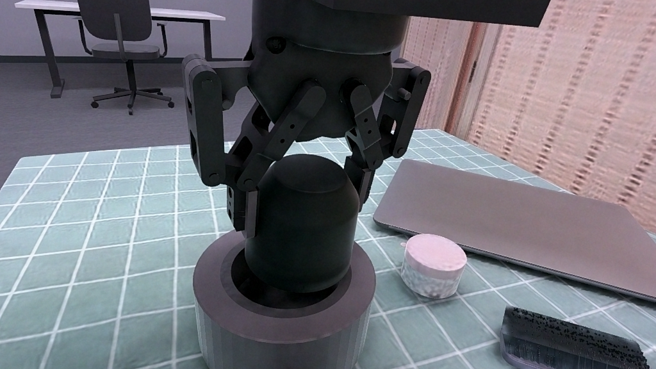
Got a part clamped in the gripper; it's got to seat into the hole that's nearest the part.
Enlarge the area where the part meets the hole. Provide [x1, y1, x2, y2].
[160, 80, 440, 360]
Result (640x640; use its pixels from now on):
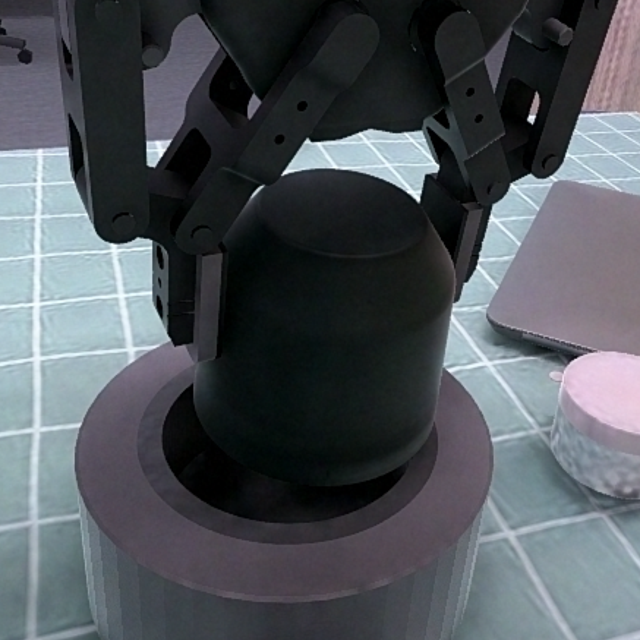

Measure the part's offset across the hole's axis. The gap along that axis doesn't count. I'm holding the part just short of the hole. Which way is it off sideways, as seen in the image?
Right.

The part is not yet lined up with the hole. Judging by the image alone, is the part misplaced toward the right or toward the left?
Toward the right

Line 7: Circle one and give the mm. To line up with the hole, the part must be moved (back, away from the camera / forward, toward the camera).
Forward, toward the camera, 10 mm

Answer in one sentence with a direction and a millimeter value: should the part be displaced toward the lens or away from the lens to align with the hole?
It should be displaced 10 mm toward the lens.

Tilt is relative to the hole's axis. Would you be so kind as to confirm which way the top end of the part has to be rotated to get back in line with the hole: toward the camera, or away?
Away

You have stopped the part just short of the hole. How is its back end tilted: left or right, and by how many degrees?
Right, 3°

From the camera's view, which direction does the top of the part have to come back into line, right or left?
Left

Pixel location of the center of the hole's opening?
[291, 427]

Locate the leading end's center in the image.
[316, 389]

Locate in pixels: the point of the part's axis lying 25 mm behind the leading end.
[325, 328]

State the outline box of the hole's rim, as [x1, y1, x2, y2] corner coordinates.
[162, 354, 414, 523]

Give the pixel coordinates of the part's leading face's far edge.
[320, 314]

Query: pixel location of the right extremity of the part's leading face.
[435, 399]

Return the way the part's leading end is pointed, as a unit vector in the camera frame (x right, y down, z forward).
[-0.15, 0.83, 0.53]

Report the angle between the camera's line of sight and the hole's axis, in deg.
50

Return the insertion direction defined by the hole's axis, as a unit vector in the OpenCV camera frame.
[-0.09, 0.89, 0.45]

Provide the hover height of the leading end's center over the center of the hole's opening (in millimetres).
7

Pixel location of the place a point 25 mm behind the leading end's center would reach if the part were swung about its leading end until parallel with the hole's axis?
[321, 323]

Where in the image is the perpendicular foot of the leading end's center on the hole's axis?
[291, 409]

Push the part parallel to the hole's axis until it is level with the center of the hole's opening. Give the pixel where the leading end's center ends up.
[315, 407]
